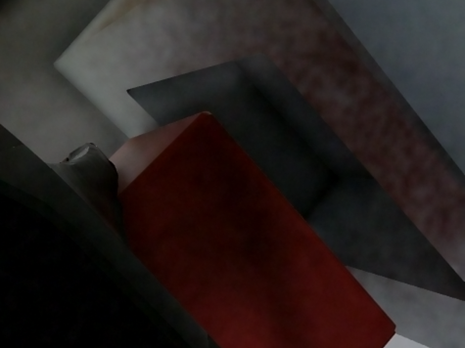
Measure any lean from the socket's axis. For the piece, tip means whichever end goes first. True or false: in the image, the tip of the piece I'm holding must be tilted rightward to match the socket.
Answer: False
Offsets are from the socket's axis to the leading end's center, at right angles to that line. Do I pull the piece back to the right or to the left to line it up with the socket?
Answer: right
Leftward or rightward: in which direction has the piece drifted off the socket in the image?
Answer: Leftward
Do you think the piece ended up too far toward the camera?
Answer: No
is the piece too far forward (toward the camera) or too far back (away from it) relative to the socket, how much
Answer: too far back, 17.4 mm
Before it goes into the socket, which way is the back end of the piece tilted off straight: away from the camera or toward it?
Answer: The back end is tilted 2° toward the camera.
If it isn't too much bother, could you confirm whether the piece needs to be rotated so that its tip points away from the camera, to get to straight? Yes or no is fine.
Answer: No
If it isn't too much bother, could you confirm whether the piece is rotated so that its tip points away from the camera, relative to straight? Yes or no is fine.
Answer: Yes
